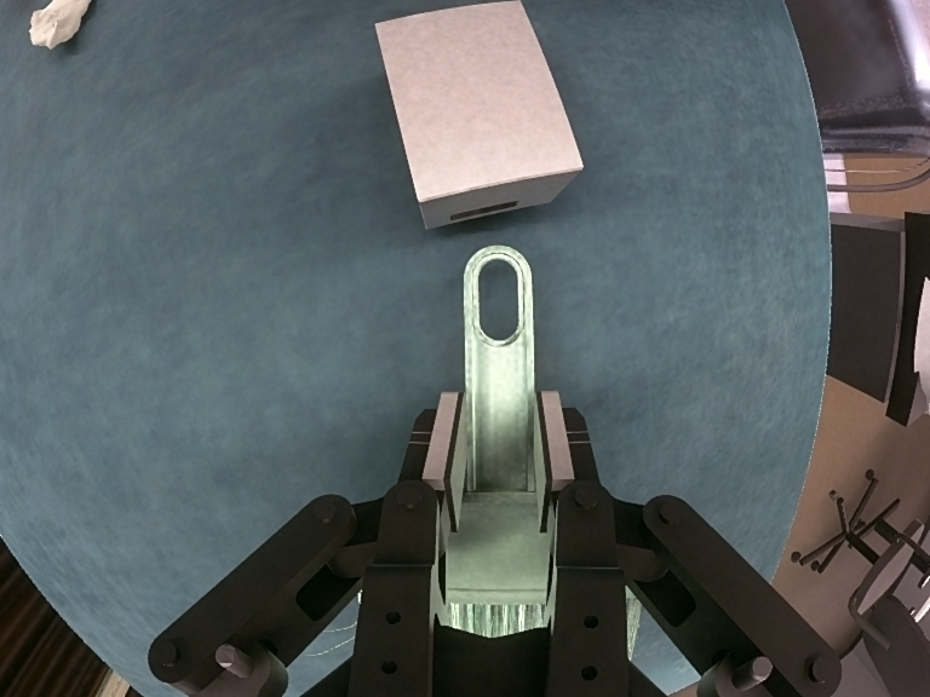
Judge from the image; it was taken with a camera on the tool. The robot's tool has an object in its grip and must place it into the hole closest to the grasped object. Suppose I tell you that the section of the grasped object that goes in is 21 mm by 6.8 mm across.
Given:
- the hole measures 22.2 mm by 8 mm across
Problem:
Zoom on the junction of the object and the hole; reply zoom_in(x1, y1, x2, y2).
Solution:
zoom_in(330, 80, 720, 470)
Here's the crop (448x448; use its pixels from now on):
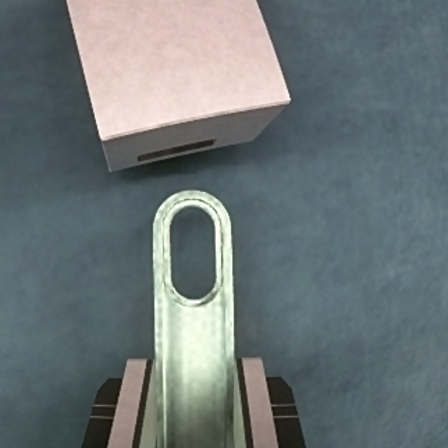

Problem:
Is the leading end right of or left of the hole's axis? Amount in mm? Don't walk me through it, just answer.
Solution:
0.9 mm right

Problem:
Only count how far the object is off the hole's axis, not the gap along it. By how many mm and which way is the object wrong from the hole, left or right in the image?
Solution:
0.9 mm right

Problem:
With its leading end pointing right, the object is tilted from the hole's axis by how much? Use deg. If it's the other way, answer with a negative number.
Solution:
13

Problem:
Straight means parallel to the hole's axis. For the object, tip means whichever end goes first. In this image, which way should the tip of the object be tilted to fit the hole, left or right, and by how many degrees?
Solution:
Left, 13 degrees

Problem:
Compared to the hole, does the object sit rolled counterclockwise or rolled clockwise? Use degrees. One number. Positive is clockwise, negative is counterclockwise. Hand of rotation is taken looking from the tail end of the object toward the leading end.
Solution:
-8

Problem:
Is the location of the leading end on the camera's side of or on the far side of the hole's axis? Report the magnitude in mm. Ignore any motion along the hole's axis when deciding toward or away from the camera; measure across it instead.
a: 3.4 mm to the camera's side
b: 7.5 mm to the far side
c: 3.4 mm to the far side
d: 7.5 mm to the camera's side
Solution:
a

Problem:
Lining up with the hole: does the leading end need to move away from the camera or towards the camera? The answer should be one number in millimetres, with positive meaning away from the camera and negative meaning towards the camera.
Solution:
3.4
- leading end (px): (191, 191)
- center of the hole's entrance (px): (176, 150)
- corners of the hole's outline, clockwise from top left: (137, 155), (217, 138), (212, 145), (137, 162)
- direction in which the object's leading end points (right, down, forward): [-0.03, -0.99, -0.12]
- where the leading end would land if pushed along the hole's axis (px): (179, 146)
